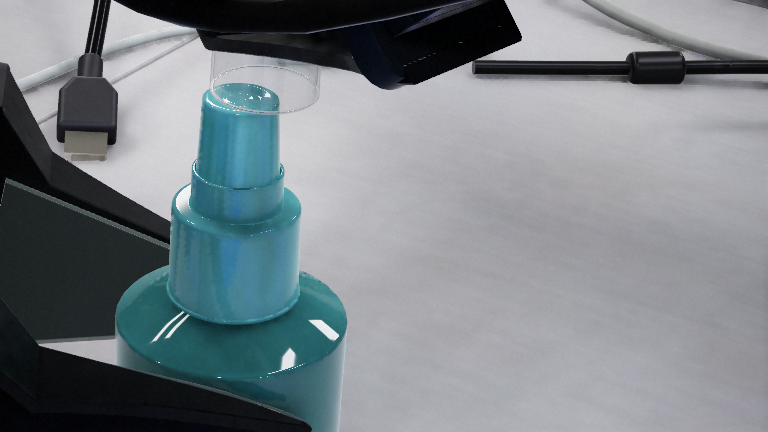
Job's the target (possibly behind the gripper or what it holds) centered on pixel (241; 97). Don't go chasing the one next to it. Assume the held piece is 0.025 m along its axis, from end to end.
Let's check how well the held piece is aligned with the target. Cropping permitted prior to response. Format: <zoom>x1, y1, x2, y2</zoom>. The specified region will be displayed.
<zoom>140, 0, 380, 240</zoom>
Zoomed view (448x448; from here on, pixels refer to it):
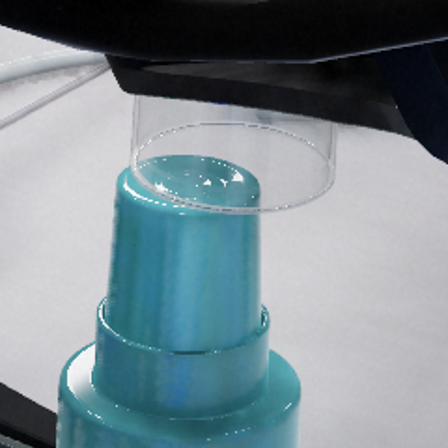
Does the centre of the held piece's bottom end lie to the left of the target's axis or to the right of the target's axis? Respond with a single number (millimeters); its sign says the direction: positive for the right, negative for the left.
+4
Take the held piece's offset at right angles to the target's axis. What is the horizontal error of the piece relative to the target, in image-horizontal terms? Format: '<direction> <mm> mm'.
right 4 mm
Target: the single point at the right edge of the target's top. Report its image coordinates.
[262, 184]
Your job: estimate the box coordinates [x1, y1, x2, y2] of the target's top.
[116, 151, 261, 212]
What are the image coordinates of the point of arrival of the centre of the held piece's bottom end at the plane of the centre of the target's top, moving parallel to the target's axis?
[232, 182]
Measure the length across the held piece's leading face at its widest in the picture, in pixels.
206
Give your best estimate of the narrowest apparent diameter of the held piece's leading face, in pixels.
89
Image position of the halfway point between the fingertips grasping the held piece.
[206, 33]
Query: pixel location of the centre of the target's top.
[188, 181]
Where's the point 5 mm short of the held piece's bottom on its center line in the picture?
[235, 122]
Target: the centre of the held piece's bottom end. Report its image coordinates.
[233, 168]
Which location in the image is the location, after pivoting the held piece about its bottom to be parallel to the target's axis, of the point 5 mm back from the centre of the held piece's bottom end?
[235, 122]
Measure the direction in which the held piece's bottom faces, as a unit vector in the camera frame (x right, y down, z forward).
[-0.09, 0.86, 0.50]
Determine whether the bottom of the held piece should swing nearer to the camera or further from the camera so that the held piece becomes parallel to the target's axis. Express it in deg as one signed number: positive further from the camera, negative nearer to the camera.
-1
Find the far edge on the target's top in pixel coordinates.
[190, 151]
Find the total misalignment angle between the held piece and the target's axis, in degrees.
1
